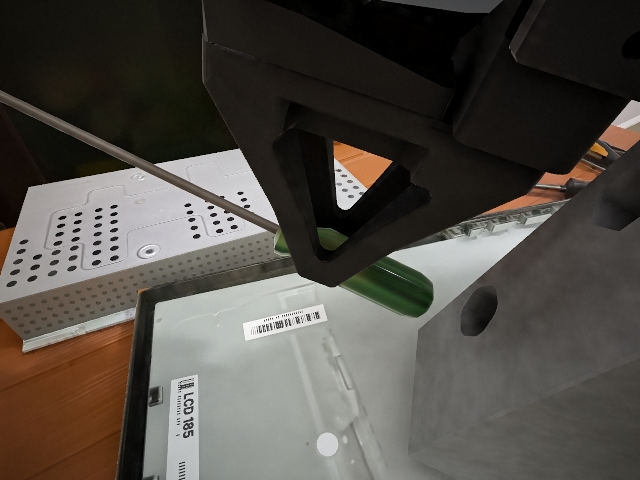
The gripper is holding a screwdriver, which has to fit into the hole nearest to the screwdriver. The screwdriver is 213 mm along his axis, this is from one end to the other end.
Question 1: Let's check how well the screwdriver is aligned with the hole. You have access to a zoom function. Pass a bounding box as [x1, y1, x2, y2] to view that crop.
[340, 210, 530, 400]
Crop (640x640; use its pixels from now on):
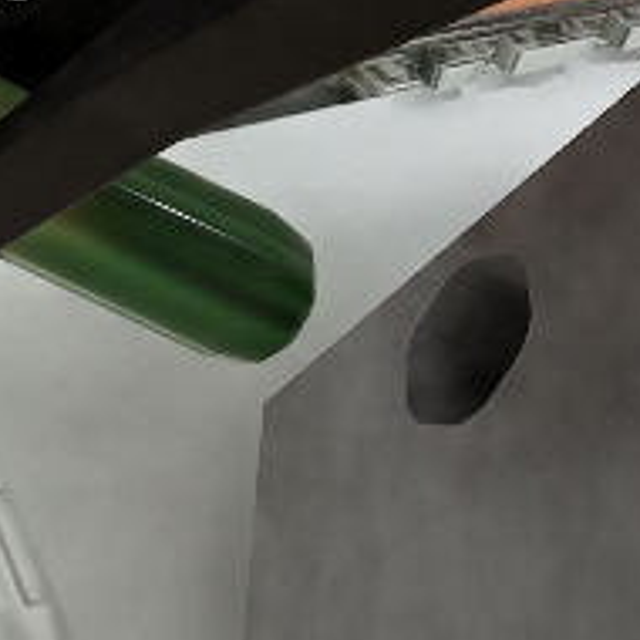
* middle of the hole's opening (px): [464, 338]
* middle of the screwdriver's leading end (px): [298, 312]
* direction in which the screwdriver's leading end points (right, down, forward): [0.90, 0.43, 0.02]
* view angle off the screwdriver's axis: 69°
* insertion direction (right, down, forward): [0.89, 0.45, 0.04]
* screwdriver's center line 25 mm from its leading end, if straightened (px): [100, 214]
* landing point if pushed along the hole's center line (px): [436, 382]
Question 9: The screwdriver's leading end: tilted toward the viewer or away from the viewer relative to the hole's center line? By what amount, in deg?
toward, 1°
